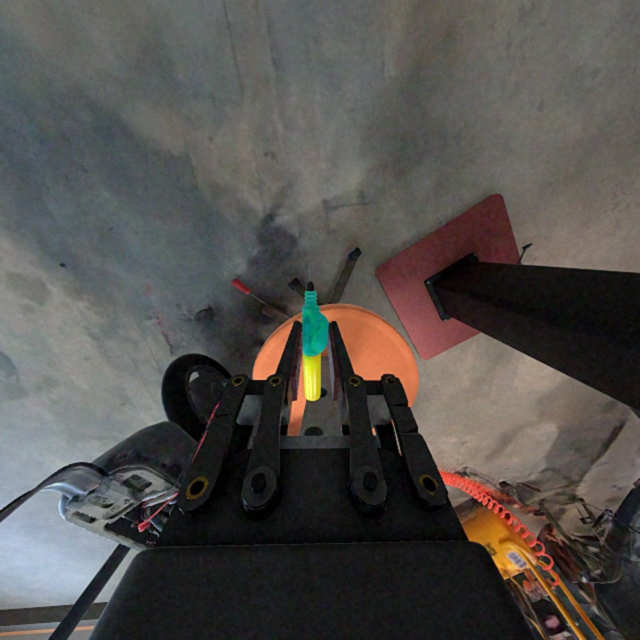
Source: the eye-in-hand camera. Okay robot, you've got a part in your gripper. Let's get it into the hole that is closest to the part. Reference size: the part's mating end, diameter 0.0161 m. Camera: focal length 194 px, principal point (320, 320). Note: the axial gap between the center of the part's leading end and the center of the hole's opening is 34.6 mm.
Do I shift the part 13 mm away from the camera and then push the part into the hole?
No. That move goes the wrong way. Tilt the part's back end 4° towards the camera, pivoting on its leading end. Shift the part 13 mm towards the camera. Then guide it straight in.
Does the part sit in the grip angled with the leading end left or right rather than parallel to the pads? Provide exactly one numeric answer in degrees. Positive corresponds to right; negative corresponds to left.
1
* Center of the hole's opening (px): (313, 434)
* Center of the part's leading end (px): (312, 397)
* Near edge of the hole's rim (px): (314, 443)
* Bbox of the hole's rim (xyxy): [304, 426, 323, 443]
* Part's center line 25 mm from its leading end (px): (312, 375)
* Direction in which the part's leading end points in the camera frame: [0.01, 0.96, 0.27]
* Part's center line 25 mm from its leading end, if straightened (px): (311, 376)
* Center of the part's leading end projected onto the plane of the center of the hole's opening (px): (313, 424)
